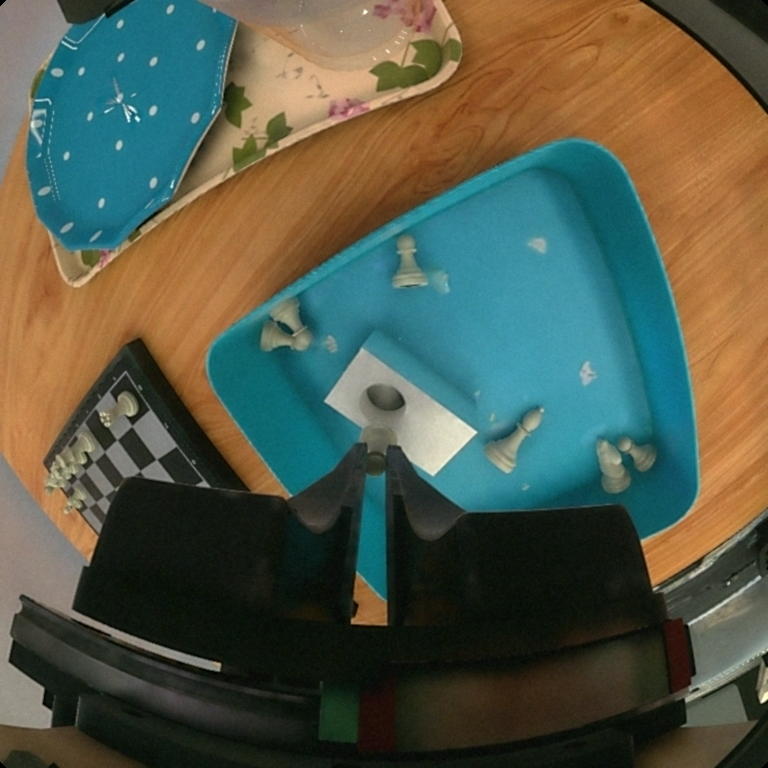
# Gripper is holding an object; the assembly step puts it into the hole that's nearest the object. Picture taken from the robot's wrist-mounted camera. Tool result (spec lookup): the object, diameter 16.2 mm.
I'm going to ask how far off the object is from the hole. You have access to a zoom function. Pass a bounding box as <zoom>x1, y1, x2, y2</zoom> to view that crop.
<zoom>300, 340, 440, 480</zoom>
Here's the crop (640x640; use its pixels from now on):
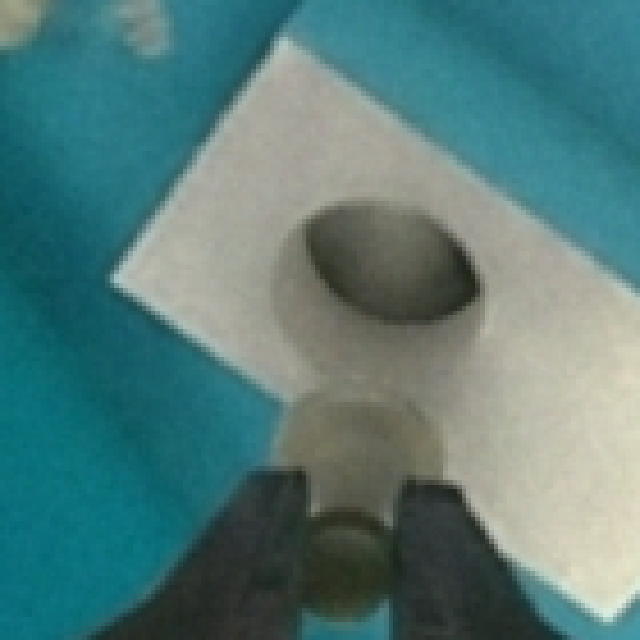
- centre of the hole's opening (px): (376, 298)
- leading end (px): (360, 448)
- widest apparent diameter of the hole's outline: 217 px
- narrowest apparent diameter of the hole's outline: 190 px
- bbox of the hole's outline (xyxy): [270, 198, 484, 393]
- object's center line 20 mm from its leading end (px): (343, 575)
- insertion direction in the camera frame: [0.18, -0.39, 0.90]
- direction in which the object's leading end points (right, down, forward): [0.06, -0.42, 0.91]
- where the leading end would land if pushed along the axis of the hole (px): (379, 396)
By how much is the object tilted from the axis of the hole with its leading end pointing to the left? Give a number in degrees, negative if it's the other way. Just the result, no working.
+6
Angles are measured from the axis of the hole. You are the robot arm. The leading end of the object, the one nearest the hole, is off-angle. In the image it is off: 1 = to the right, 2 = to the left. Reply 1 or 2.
2
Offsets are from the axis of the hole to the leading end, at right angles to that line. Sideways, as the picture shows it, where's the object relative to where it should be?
Too far right
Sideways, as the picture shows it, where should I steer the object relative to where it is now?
Further left
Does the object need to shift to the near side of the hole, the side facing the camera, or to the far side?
near
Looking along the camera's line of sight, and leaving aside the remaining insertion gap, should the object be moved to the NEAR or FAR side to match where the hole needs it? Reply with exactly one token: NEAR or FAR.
NEAR
